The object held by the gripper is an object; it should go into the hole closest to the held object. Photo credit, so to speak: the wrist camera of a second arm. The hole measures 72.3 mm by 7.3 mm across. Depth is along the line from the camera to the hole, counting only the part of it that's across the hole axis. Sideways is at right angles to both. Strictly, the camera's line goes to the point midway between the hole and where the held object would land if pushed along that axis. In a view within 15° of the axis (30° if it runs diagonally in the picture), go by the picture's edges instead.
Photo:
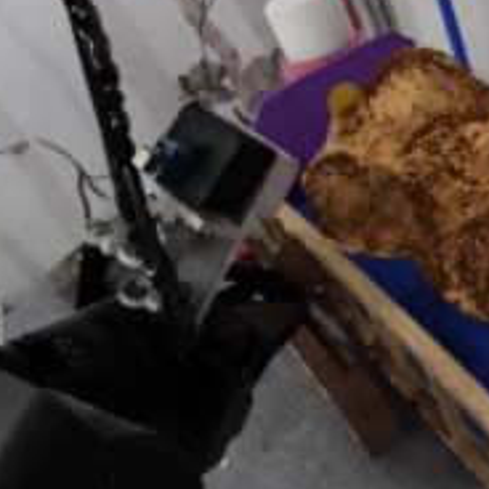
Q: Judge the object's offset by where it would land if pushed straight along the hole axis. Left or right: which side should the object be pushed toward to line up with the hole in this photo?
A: left
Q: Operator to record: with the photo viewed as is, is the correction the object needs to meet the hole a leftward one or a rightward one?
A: Leftward
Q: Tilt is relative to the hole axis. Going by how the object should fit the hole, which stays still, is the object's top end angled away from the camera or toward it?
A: The top end is angled 29 degrees toward the camera.
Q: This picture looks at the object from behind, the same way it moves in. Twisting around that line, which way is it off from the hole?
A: Counterclockwise.
